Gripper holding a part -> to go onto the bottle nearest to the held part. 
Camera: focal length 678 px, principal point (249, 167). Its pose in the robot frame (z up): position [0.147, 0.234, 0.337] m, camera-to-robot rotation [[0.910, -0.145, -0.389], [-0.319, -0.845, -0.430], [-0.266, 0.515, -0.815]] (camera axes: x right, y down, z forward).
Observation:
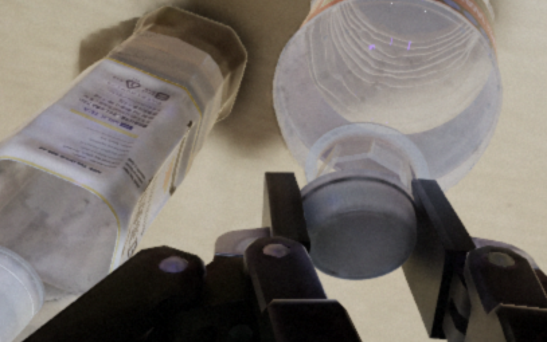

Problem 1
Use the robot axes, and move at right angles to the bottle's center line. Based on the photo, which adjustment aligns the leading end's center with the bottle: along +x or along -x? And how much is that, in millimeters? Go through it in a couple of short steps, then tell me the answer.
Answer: Move right ≈ 1.5 mm, along [0.90, -0.43, 0.00]
Move farther from the camera ≈ -2.8 mm, along [-0.43, -0.90, 0.00]
x: 1.5 × 0.9 + -2.8 × -0.43 = 2.6 mm
Final answer: +x, 2.6 mm

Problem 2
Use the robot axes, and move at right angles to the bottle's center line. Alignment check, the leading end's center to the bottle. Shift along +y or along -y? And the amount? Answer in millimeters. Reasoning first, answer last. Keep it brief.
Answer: Move right ≈ 1.5 mm, along [0.90, -0.43, 0.00]
Move farther from the camera ≈ -2.8 mm, along [-0.43, -0.90, 0.00]
y: 1.5 × -0.43 + -2.8 × -0.9 = 1.9 mm
Final answer: +y, 1.9 mm

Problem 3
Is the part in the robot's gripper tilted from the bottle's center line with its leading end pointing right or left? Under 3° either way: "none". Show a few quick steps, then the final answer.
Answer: Leading end at (351, 211)
10 mm back along its center line: (356, 241)
If it were straight, that would be at (345, 237)
The difference has a component of 12.0 px right
At about 4.48 px/mm, that's 12.0 / 4.48 = 2.7 mm
Its tail end leans asin(2.7 / 10) = 16° that way, so its leading end points left
Final answer: left

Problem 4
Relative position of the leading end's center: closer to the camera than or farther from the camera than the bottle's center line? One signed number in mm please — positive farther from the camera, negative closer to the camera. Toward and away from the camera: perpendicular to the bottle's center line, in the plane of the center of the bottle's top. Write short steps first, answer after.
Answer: Leading end at (351, 211), bottle at (362, 195)
Gap along the axis ≈ 3.8 mm
Pushed straight on, it lands at (354, 203)
Its miss has a component of 9.4 px farther from the camera
Scale that way ≈ 3.4 px/mm
Offset = 9.4 / 3.4 = 2.8 mm
Final answer: 2.8

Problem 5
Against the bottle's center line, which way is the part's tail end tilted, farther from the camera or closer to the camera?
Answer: farther

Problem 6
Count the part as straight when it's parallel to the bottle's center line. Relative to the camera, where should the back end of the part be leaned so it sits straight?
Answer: Toward the camera

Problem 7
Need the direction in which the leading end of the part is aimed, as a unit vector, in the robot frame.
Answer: [-0.20, 0.19, -0.96]

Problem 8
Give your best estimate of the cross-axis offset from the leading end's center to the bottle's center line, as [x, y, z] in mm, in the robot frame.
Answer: [2.6, 1.8, 0.0]

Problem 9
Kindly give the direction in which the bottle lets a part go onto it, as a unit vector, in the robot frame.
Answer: [0.00, 0.00, -1.00]

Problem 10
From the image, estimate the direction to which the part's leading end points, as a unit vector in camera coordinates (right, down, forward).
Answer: [0.01, -0.63, 0.78]

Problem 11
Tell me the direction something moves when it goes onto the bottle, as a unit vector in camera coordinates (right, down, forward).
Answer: [0.27, -0.52, 0.81]

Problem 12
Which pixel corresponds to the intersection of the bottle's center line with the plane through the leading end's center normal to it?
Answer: (360, 204)

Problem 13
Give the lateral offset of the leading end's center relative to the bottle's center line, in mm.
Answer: 3.1 mm
